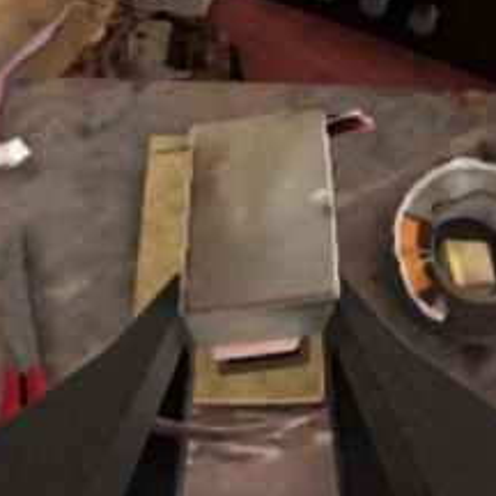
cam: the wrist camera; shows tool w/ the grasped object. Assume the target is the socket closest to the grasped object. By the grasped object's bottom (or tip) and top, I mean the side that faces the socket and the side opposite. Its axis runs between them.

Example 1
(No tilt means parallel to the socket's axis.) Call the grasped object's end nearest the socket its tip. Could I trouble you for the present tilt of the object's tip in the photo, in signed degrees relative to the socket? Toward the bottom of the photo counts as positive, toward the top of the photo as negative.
+2°
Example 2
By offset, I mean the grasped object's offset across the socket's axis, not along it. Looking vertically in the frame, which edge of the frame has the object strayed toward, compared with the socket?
The bottom edge
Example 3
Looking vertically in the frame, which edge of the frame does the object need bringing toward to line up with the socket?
The top edge
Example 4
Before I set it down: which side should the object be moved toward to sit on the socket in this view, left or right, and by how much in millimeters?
Right, 2.2 millimeters
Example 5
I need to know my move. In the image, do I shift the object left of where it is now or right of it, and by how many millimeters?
Right of it, 2.2 mm
